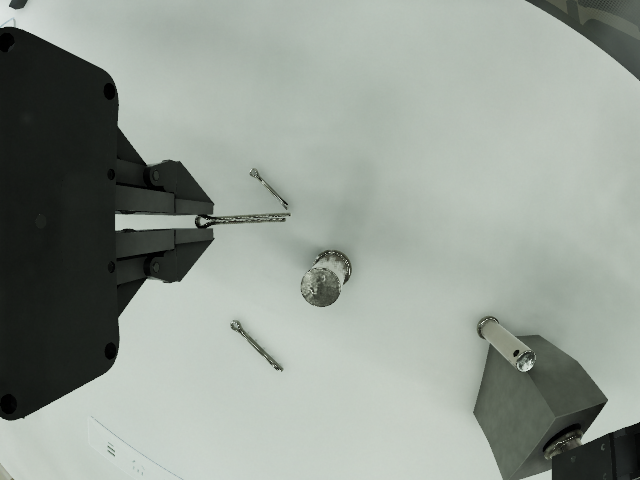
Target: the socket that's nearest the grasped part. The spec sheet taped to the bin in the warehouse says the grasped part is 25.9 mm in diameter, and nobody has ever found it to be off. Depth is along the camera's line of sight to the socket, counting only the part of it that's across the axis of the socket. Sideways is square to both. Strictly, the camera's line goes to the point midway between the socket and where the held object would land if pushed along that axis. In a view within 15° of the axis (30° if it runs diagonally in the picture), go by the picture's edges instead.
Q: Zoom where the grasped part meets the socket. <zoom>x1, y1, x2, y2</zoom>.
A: <zoom>520, 380, 620, 480</zoom>
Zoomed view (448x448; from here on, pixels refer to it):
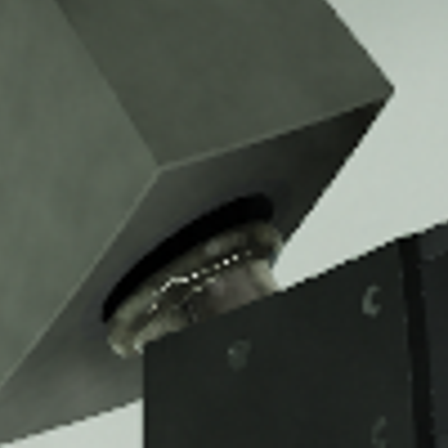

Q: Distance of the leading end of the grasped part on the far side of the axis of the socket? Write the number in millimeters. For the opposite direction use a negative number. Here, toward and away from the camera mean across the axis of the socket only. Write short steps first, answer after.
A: Leading end at [188, 277], socket at [189, 263]
Gap along the axis ≈ 1.6 mm
Pushed straight in, it lands at [183, 268]
Its miss has a component of 1.1 px away from the camera
Scale that way ≈ 2.38 px/mm
Offset = 1.1 / 2.38 = 0.5 mm
Answer: 0.5

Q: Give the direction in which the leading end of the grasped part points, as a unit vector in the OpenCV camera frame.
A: [0.03, -0.41, 0.91]

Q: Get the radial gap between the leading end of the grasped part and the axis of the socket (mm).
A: 1.1 mm
